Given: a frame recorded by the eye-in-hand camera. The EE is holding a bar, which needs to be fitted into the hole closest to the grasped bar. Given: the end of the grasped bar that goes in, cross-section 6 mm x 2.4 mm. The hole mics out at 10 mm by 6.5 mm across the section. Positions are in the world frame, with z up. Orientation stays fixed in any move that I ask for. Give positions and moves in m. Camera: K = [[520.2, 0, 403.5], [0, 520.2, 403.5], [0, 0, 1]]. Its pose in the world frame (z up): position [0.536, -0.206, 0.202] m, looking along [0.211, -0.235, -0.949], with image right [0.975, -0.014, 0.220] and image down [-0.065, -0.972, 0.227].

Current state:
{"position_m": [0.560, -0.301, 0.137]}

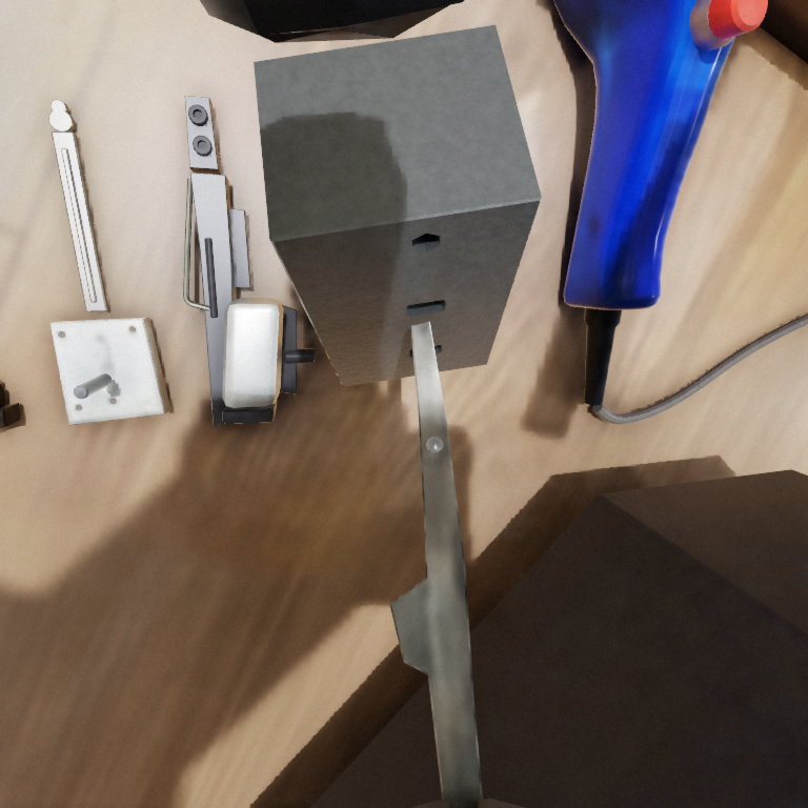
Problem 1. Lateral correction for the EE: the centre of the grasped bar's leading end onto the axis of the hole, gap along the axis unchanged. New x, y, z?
[0.562, -0.301, 0.138]
